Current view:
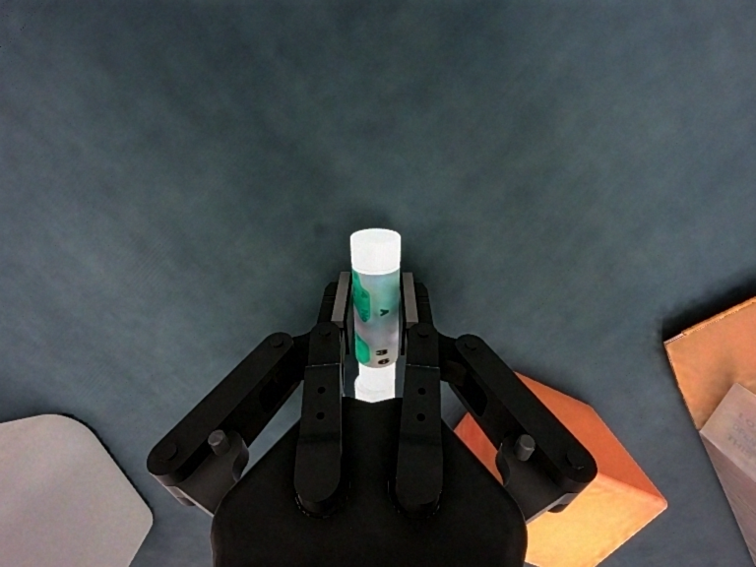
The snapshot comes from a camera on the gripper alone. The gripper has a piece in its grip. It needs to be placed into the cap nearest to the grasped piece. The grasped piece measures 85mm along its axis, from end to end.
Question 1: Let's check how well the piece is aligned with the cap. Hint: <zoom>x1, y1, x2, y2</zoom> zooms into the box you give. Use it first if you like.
<zoom>300, 250, 480, 430</zoom>
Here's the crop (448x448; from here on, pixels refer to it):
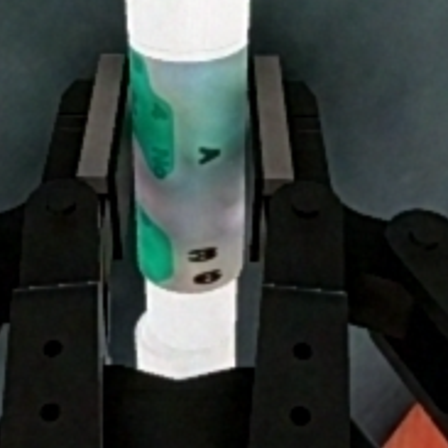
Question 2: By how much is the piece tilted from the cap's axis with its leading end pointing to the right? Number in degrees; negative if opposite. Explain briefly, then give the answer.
Leading end at [191, 318]
50 mm back along its center line: [189, 127]
If it were straight, that would be at [183, 121]
The difference has a component of 5.1 px to the right
At about 4.84 px/mm, that's 5.1 / 4.84 = 1.1 mm
Its rear end leans asin(1.1 / 50) = 1° that way, so its leading end points to the left
Answer: -1
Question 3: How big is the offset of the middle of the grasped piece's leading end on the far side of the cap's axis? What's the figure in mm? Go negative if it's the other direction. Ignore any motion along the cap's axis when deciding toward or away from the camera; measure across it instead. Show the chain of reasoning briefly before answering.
Leading end at [191, 318], cap at [184, 328]
Gap along the axis ≈ 6.5 mm
Pushed straight in, it lands at [192, 341]
Its miss has a component of 13.3 px nearer to the camera
Scale that way ≈ 2.76 px/mm
Offset = 13.3 / 2.76 = 4.8 mm
Answer: -4.8
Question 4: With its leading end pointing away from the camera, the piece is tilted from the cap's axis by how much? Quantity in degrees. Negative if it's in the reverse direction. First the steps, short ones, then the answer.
If it were straight, the piece would be seen about 52° from end-on
It's seen about 49° from end-on
Its rear end leans 52 - 49 = 3° nearer to the camera, so its leading end points further from the camera
Answer: 3
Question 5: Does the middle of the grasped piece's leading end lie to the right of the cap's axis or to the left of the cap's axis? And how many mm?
Right, 1.7 mm
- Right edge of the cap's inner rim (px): [227, 326]
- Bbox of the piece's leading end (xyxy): [147, 289, 235, 349]
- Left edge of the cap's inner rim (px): [141, 330]
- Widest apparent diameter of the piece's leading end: 88 px
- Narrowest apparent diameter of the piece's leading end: 60 px
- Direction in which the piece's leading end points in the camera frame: [0.01, 0.90, 0.43]
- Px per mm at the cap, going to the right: 4.2
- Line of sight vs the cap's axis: 52°
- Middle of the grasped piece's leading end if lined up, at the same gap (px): [183, 305]
